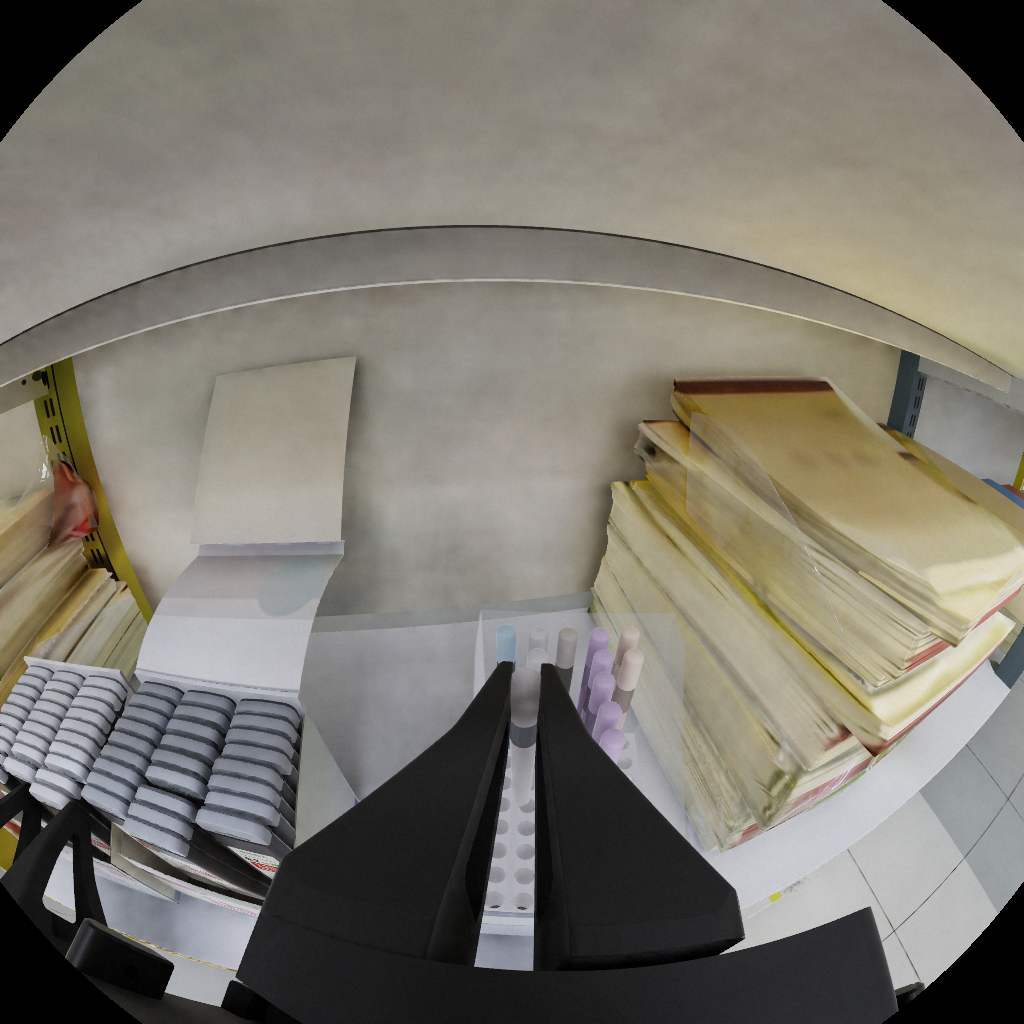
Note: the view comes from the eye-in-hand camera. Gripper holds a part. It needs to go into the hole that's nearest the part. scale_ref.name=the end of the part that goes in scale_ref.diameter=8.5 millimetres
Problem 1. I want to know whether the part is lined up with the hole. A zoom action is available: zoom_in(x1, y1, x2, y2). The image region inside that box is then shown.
zoom_in(470, 750, 570, 850)
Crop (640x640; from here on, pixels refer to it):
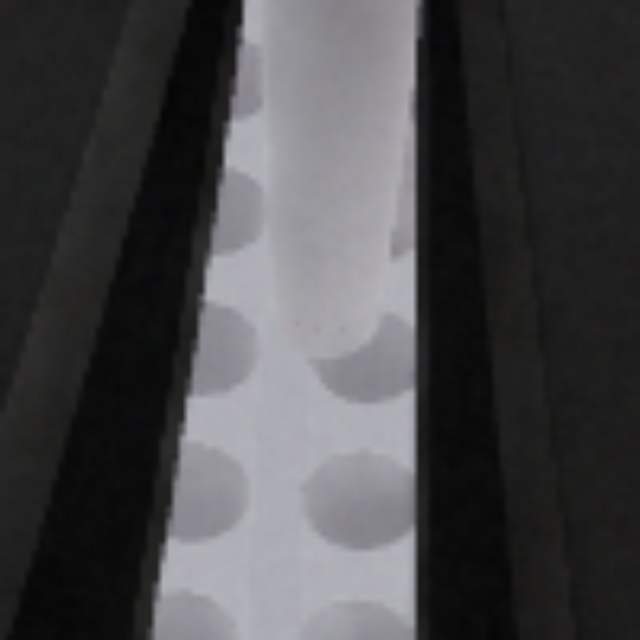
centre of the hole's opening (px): (368, 353)
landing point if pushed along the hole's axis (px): (322, 379)

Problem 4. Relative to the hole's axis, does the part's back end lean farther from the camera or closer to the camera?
closer

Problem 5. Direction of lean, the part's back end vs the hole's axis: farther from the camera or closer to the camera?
closer
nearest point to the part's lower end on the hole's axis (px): (374, 284)
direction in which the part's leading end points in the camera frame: [0.01, 0.76, 0.65]
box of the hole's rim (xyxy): [310, 304, 427, 403]
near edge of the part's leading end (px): (322, 362)
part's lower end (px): (326, 312)
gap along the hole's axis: 14 mm

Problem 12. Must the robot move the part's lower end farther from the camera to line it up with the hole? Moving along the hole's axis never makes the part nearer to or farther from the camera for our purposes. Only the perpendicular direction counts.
yes
